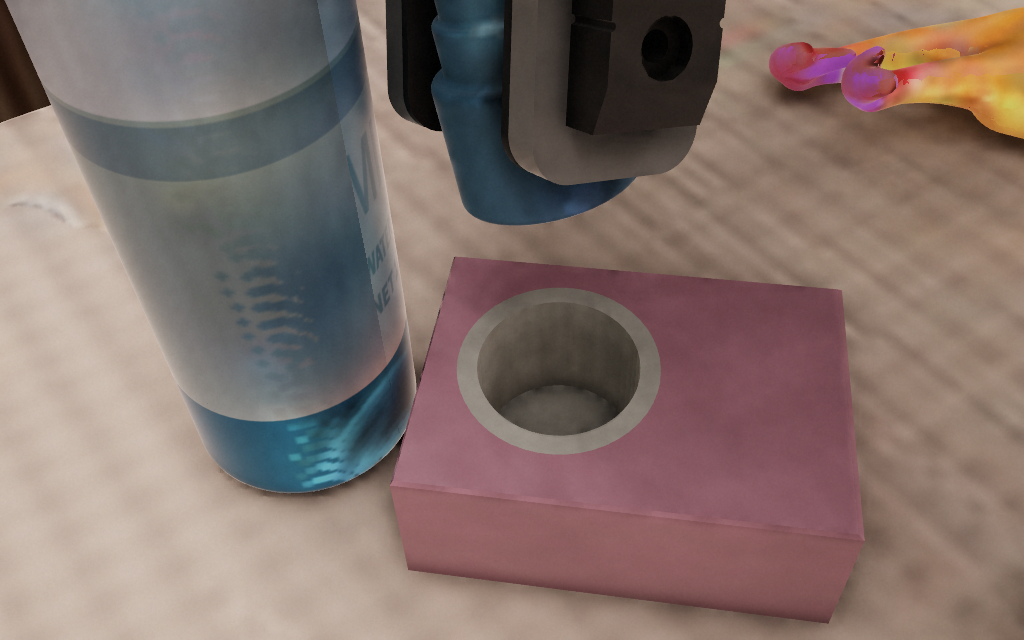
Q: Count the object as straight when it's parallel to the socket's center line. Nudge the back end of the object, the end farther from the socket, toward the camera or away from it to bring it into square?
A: Toward the camera
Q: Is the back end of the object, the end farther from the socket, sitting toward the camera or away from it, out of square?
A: Away from it
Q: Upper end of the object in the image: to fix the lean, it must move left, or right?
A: right
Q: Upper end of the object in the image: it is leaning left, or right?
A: left
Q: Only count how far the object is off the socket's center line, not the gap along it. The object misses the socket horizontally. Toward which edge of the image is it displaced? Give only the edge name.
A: left
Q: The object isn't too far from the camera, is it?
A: Yes, it is.
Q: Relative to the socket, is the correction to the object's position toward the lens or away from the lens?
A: Toward the lens
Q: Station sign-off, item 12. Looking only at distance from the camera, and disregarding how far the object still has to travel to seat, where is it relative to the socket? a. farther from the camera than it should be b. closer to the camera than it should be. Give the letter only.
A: a
